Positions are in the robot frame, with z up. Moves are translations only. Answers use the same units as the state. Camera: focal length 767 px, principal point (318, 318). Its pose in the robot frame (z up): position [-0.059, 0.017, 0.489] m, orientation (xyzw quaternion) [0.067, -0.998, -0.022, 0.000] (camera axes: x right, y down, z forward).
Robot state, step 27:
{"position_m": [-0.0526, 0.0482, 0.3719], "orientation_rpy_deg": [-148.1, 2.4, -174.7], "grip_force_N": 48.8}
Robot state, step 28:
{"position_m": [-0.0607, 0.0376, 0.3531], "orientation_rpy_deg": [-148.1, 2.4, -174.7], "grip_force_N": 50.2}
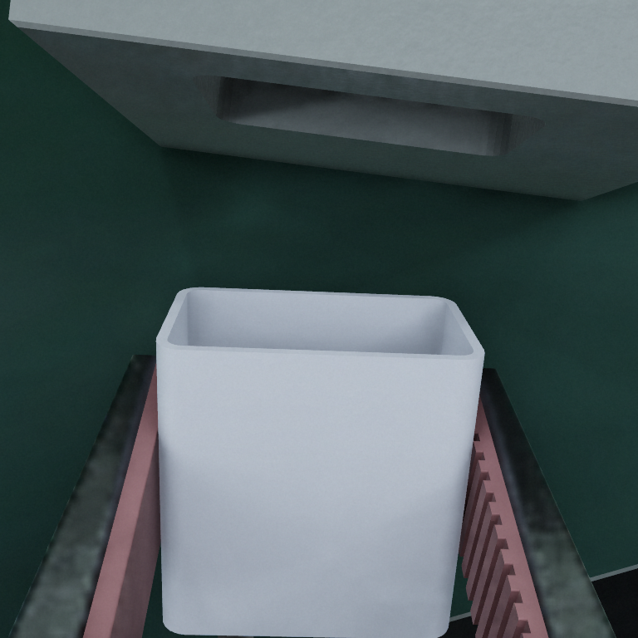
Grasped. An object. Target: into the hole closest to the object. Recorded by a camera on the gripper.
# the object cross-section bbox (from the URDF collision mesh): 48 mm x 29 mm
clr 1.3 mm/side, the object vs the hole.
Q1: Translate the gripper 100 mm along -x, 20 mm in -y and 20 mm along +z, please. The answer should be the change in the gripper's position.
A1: [-0.1000, -0.0200, 0.0200]
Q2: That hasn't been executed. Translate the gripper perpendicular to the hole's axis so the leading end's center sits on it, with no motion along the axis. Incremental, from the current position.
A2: [-0.0030, 0.0000, -0.0003]
